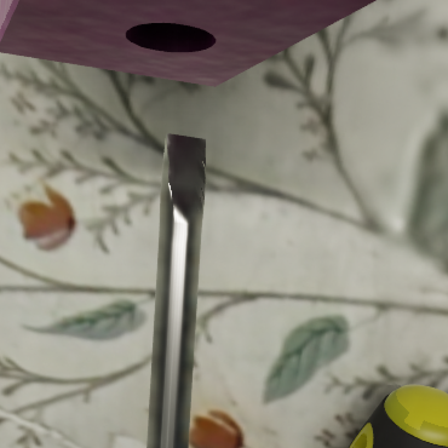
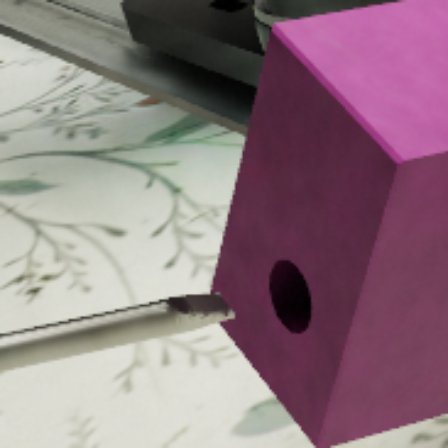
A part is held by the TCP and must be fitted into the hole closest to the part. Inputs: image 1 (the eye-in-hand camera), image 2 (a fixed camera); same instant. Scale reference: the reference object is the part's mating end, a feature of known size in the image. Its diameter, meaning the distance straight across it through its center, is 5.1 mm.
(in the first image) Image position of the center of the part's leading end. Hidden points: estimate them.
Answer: (186, 136)
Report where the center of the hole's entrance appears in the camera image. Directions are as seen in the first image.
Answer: (170, 38)
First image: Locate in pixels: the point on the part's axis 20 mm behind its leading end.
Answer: (175, 312)
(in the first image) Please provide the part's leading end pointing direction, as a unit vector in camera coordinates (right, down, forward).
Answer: [0.06, -1.00, -0.02]
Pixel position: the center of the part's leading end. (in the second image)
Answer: (226, 304)
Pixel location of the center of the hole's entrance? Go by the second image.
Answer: (290, 296)
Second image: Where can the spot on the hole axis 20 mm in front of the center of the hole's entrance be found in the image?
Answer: (163, 327)
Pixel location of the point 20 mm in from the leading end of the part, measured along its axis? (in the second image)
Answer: (91, 333)
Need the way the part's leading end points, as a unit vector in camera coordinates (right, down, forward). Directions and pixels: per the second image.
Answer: [0.89, -0.15, 0.43]
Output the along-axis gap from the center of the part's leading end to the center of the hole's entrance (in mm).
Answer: 12
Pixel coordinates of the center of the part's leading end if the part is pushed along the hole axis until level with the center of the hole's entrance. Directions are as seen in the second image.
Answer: (299, 287)
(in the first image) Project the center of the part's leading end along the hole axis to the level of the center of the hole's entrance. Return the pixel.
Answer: (189, 33)
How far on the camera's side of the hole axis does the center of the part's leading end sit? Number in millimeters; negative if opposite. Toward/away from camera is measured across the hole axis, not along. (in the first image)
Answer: 2
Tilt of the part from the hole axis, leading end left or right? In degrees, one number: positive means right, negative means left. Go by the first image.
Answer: 1
